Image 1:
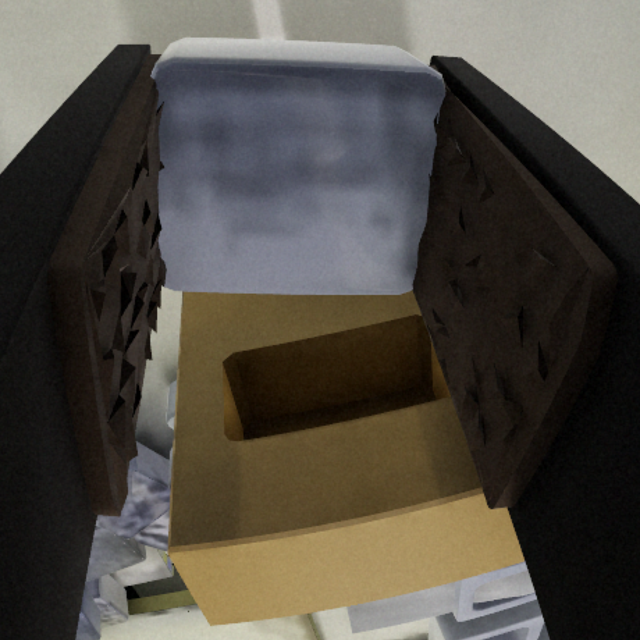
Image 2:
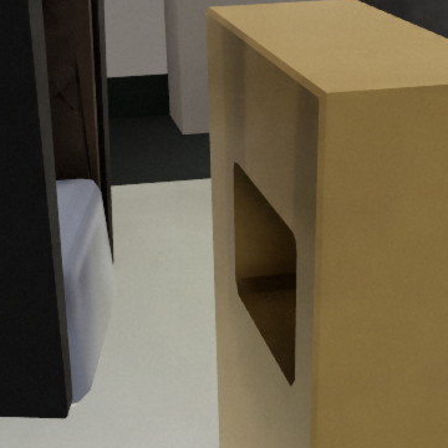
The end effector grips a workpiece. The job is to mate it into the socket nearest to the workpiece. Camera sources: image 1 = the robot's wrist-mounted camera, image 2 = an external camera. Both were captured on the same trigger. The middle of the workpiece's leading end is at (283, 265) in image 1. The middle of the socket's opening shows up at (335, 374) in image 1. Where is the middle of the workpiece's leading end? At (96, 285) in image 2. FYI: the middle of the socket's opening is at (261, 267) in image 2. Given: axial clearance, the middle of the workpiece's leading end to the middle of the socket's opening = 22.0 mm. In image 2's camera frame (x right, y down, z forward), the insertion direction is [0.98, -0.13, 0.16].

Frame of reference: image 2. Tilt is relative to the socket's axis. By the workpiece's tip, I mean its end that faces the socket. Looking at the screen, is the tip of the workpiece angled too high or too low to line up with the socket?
Too low
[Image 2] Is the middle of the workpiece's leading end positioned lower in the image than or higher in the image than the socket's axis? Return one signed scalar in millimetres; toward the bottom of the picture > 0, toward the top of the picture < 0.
0.1
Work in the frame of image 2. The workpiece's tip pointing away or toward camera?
toward
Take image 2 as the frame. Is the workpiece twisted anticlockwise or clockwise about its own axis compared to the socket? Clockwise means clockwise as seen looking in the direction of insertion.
Clockwise
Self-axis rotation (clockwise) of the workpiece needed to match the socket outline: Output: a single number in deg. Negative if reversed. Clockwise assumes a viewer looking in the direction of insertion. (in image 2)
-2
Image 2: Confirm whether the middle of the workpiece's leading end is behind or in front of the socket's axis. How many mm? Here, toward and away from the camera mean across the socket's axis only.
In front, 4.5 mm
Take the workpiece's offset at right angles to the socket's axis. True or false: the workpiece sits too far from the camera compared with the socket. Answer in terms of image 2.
False
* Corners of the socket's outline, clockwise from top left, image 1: (222, 354), (426, 311), (465, 392), (224, 443)
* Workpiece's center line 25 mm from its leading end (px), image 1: (295, 70)
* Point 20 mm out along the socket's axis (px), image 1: (316, 265)
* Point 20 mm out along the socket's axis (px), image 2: (109, 282)
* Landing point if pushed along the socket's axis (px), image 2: (269, 267)
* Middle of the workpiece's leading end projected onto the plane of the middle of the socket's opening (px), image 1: (308, 387)
